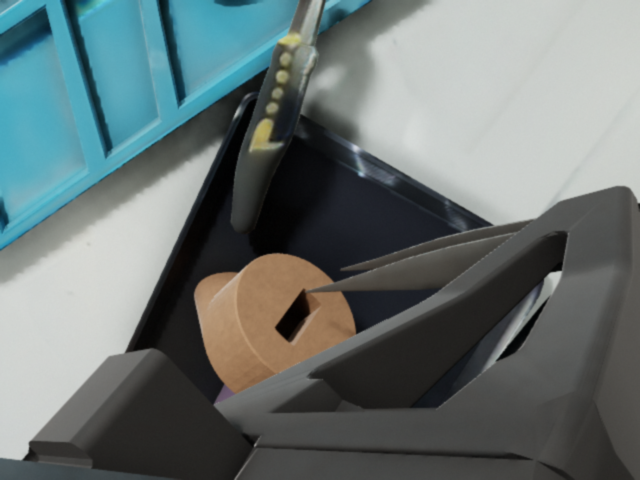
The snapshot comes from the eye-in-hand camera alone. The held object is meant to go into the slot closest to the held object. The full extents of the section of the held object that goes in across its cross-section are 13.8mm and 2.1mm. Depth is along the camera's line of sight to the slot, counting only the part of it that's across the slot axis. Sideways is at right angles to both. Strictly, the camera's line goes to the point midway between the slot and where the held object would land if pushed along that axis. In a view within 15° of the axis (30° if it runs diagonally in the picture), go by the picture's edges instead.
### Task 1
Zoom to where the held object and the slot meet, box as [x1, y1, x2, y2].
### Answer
[260, 170, 520, 430]
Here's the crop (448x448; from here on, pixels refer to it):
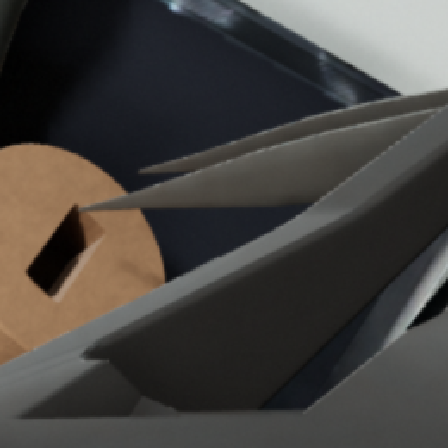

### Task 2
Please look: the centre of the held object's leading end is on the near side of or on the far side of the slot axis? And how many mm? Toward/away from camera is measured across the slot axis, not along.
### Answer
far side, 4.3 mm

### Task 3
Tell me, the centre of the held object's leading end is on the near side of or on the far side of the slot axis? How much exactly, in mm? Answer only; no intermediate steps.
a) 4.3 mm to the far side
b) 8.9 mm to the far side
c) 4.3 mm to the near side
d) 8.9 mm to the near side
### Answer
a

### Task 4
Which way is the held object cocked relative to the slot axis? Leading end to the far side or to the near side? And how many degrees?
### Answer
far side, 15°

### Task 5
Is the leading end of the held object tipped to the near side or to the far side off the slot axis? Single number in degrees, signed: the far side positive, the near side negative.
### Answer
+15

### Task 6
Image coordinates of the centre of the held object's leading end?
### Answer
(109, 190)

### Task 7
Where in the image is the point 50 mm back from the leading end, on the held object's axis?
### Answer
(334, 153)

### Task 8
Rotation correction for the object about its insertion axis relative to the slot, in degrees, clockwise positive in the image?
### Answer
-15

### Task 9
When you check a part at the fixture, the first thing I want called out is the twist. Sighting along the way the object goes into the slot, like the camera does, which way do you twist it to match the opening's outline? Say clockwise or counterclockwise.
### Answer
counterclockwise

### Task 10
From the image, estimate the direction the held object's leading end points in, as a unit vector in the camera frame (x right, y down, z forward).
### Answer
[-0.57, 0.14, 0.81]

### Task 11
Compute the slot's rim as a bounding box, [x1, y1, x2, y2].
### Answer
[24, 202, 107, 304]

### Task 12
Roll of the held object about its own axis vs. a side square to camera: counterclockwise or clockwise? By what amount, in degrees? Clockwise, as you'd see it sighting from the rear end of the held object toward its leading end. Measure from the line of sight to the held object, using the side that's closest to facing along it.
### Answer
counterclockwise, 19°

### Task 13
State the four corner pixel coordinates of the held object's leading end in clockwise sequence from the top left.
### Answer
(76, 208), (138, 169), (140, 174), (78, 212)

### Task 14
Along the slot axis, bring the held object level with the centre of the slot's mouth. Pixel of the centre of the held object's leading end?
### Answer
(69, 223)

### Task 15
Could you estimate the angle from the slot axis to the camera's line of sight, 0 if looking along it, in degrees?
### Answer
43°

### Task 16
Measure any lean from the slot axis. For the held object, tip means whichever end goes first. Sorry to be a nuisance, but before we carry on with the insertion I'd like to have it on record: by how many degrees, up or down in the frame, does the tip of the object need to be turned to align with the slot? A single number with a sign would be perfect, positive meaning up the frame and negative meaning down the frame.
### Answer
-17°

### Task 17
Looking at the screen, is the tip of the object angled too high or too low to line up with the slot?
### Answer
Too high
